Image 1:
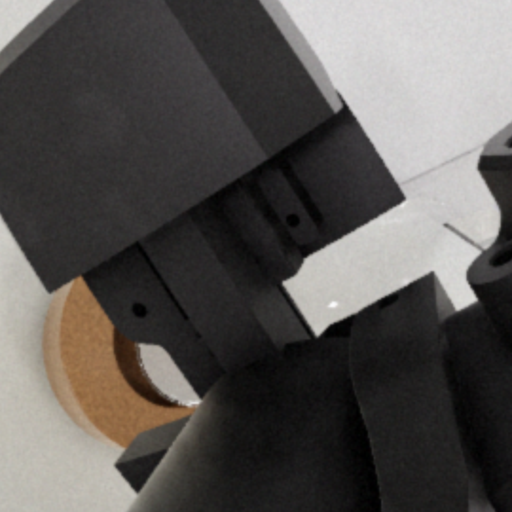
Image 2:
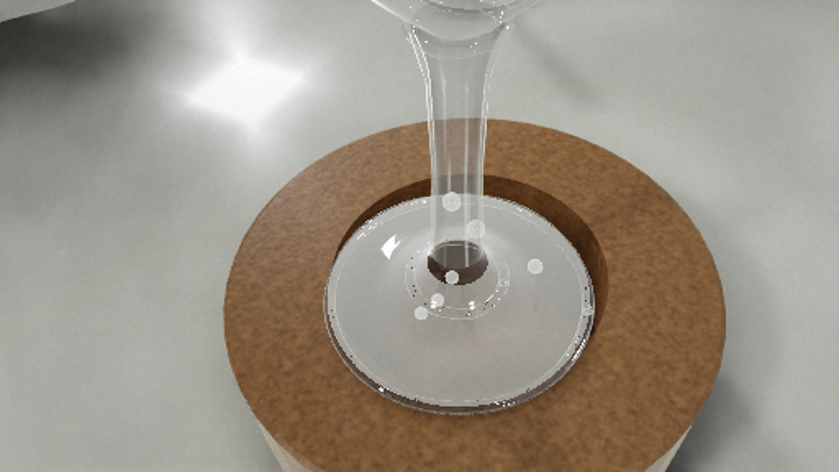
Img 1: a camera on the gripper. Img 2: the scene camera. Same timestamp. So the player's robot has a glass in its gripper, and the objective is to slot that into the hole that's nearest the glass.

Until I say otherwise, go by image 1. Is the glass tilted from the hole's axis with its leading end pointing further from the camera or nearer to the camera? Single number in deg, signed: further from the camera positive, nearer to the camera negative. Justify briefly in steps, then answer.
Leading end at (192, 345)
50 mm back along its center line: (254, 332)
If it were straight, that would be at (254, 333)
The difference has a component of 0.2 px nearer to the camera
At about 2.18 px/mm, that's 0.2 / 2.18 = 0.1 mm
Its tail end leans asin(0.1 / 50) = 0° that way
So: 0
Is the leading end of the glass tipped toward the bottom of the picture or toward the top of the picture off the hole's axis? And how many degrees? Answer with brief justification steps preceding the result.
Leading end at (192, 345)
50 mm back along its center line: (254, 332)
If it were straight, that would be at (254, 333)
The difference has a component of 1.0 px toward the top of the picture
At about 2.6 px/mm, that's 1.0 / 2.6 = 0.4 mm
Its tail end leans asin(0.4 / 50) = 0° that way
So: 0°
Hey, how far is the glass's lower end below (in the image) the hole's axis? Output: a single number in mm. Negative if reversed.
2.8
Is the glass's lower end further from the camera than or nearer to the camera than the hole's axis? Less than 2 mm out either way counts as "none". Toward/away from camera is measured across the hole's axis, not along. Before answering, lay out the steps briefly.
Image 1: leading end at (192, 345), hole at (176, 342)
Image 2: leading end at (457, 294), hole at (467, 267)
Let g be the gap along the axis, d the offset away from image 1's camera, and s the offset downward in image 1
s ≈ 2.8 mm
In image 1 it looks 6.6 mm out along the axis: 0.46 g + 0.89 d - 0.01 s = 6.6
In image 2 it looks -5.7 mm out along the axis: 0.63 g - 0.78 d - 0.06 s = -5.7
Solving: g = 0.3 mm, d = 7.3 mm
So: Further
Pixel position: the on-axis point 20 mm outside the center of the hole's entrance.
(198, 337)
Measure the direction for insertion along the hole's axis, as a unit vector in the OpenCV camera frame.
[-0.50, 0.39, 0.77]
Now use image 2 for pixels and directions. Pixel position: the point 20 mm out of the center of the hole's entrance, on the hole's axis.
(468, 203)
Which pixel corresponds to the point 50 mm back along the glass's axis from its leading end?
(457, 98)
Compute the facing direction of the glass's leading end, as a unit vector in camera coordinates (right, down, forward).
[0.04, 0.67, 0.74]
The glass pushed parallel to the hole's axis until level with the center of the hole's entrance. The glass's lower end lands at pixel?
(457, 295)
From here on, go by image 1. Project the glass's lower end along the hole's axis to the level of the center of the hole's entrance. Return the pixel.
(191, 345)
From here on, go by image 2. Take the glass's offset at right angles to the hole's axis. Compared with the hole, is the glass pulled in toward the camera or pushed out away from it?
Pulled in
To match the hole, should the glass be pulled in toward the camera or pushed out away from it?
Pushed out
